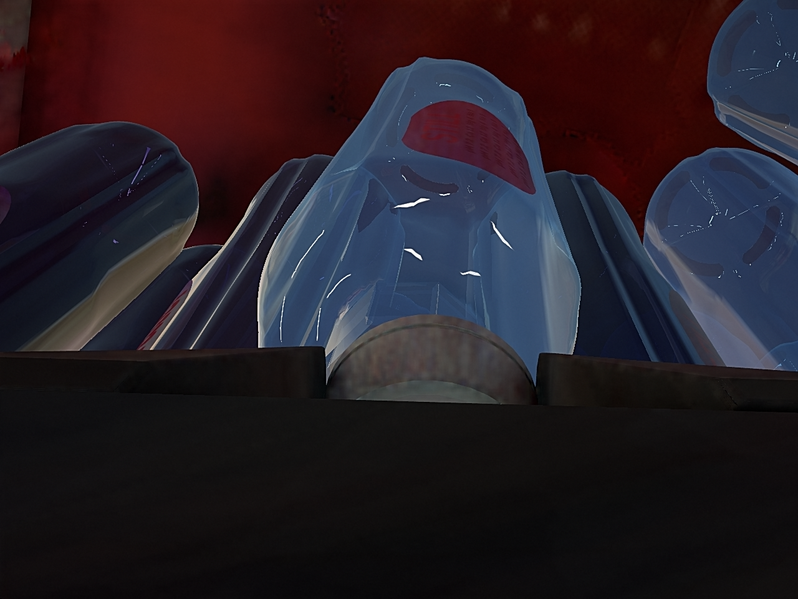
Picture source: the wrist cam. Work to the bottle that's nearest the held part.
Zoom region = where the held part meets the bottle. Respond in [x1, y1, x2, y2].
[280, 149, 730, 599]
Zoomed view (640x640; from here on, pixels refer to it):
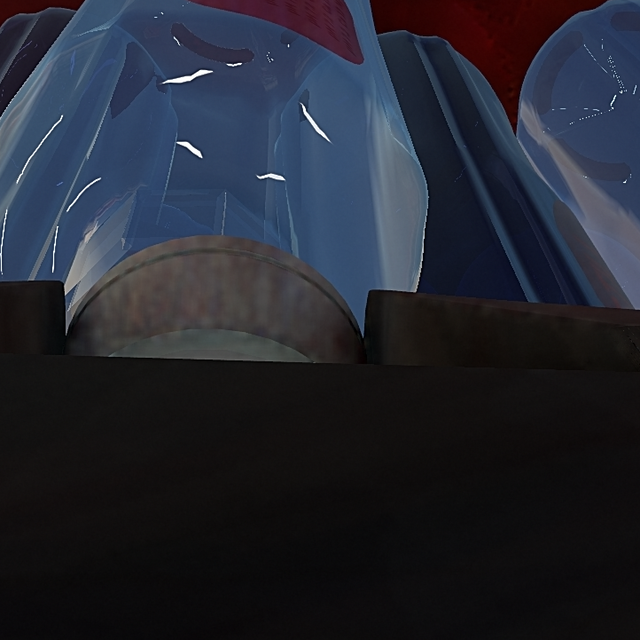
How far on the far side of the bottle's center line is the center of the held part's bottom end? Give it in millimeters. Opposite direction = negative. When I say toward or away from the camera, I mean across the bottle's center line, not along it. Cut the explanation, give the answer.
1
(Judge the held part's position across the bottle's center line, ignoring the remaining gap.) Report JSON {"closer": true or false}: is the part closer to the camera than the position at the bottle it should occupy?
{"closer": false}
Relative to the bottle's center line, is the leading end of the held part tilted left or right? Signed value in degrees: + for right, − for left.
-1
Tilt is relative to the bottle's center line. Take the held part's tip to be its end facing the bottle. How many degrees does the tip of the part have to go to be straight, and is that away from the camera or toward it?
3°, away from the camera
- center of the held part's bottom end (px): [213, 372]
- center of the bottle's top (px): [176, 347]
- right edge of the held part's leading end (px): [365, 390]
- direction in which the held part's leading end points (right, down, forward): [0.05, -0.39, 0.92]
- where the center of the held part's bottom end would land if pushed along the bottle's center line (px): [214, 362]
